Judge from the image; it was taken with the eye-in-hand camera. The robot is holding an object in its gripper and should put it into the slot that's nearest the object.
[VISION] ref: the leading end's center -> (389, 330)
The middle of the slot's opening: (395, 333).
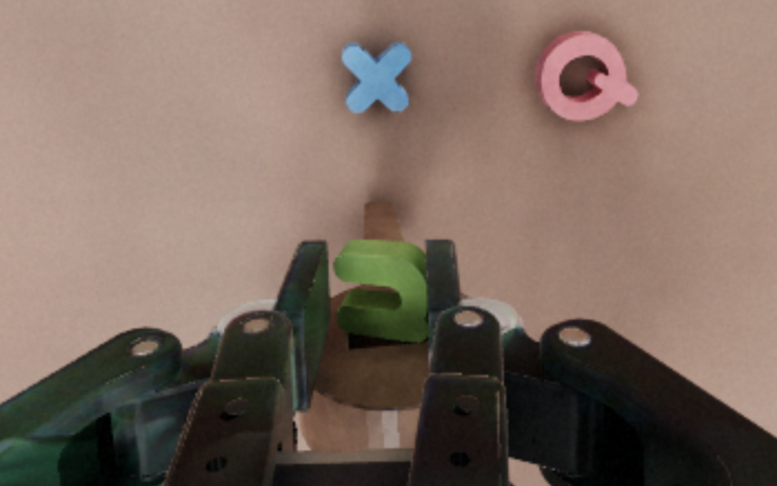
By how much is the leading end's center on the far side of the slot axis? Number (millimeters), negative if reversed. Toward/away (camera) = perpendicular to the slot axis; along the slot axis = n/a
-2
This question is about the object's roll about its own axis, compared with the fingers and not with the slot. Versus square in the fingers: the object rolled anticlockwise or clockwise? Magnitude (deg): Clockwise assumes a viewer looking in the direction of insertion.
14 deg clockwise
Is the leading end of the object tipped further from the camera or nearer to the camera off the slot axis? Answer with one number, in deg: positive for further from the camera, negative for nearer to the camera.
-1
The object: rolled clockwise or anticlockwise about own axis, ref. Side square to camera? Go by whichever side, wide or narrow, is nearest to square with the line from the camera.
Clockwise
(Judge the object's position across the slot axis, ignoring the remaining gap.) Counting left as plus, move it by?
-2 mm
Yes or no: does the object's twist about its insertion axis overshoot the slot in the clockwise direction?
Yes
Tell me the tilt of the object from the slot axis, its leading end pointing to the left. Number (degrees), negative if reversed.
-2
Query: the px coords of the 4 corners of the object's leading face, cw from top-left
(355, 317), (433, 323), (426, 344), (344, 337)
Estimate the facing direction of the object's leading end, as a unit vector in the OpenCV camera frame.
[0.07, 0.97, 0.23]
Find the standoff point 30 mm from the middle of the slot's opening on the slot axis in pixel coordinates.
(390, 229)
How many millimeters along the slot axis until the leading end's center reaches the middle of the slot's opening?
2 mm
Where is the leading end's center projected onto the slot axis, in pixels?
(395, 326)
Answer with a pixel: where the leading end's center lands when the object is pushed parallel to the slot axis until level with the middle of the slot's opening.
(389, 338)
